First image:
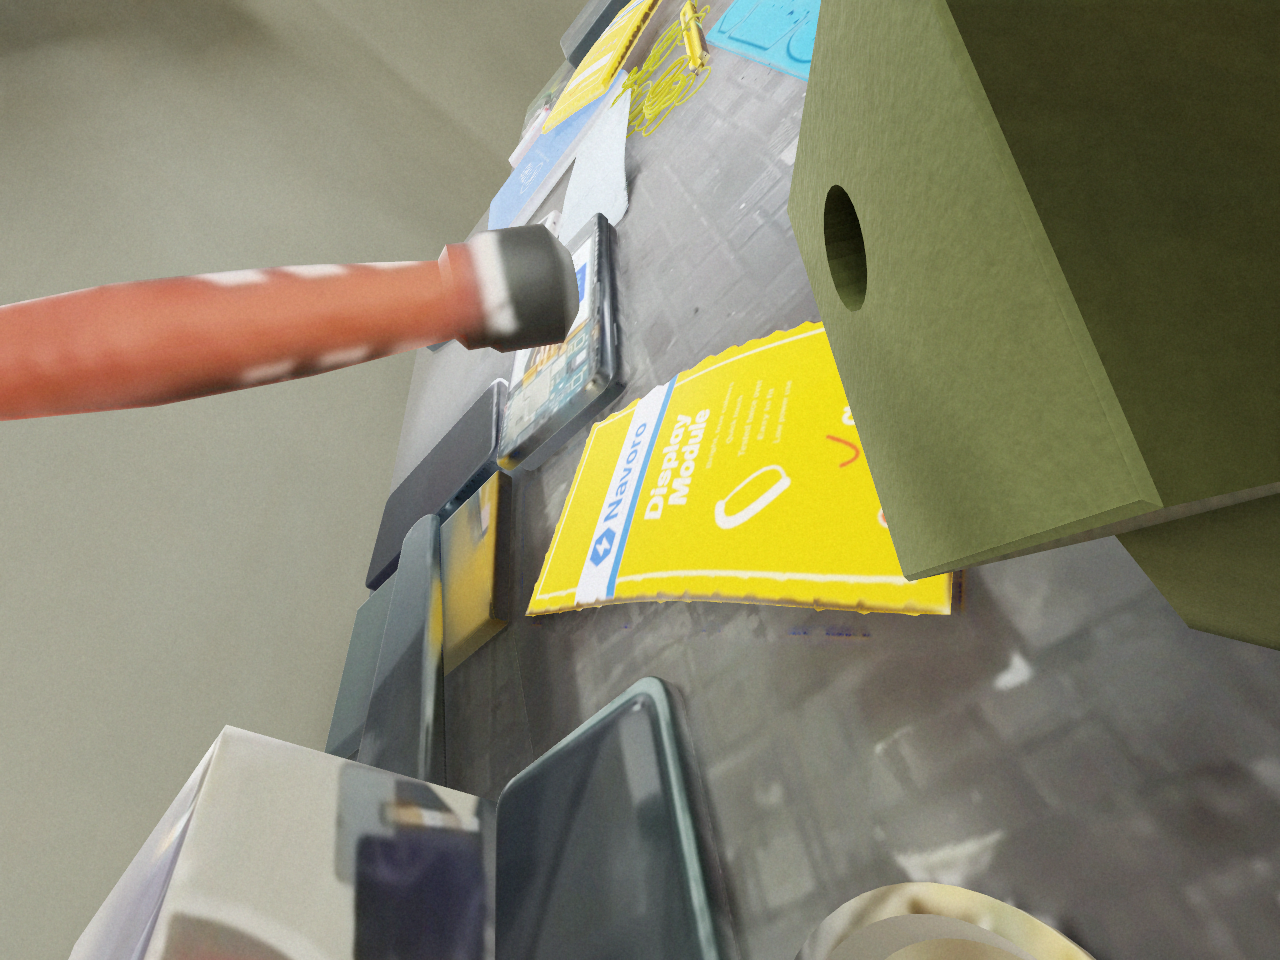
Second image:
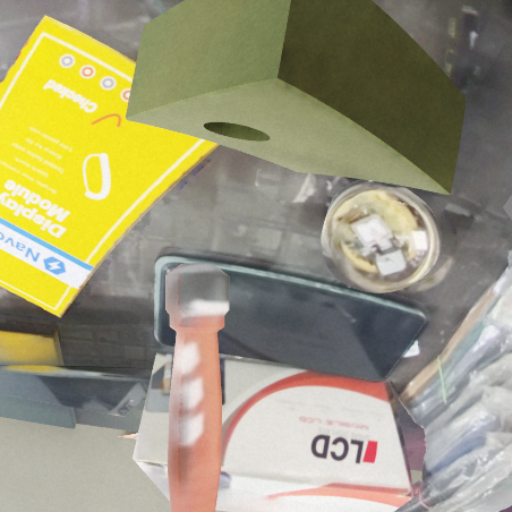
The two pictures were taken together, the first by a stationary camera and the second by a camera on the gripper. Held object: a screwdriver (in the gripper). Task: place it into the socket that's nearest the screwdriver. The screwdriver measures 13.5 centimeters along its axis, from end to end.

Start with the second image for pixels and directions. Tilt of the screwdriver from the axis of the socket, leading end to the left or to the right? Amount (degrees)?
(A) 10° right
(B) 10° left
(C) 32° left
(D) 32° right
B
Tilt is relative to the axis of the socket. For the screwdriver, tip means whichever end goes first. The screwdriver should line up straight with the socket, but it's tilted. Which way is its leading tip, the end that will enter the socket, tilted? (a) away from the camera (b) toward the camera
a
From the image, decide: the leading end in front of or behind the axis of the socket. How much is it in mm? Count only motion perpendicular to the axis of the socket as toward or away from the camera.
in front, 4 mm
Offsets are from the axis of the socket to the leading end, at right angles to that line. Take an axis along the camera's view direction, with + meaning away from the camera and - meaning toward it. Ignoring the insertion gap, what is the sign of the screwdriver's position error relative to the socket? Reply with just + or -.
-
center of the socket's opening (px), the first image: [843, 250]
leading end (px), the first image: [572, 282]
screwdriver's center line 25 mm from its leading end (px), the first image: [374, 310]
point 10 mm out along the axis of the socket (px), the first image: [766, 270]
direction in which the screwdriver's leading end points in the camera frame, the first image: [0.96, -0.20, 0.19]
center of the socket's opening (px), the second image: [236, 131]
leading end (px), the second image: [197, 264]
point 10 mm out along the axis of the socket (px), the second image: [229, 169]
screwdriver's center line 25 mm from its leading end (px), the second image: [196, 367]
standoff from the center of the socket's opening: 35 mm
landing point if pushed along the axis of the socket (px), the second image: [223, 125]
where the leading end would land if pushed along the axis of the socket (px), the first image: [834, 213]
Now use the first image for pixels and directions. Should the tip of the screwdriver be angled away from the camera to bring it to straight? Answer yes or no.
no
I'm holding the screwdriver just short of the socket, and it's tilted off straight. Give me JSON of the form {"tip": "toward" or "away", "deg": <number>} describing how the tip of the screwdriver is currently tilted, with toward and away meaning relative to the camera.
{"tip": "away", "deg": 13}
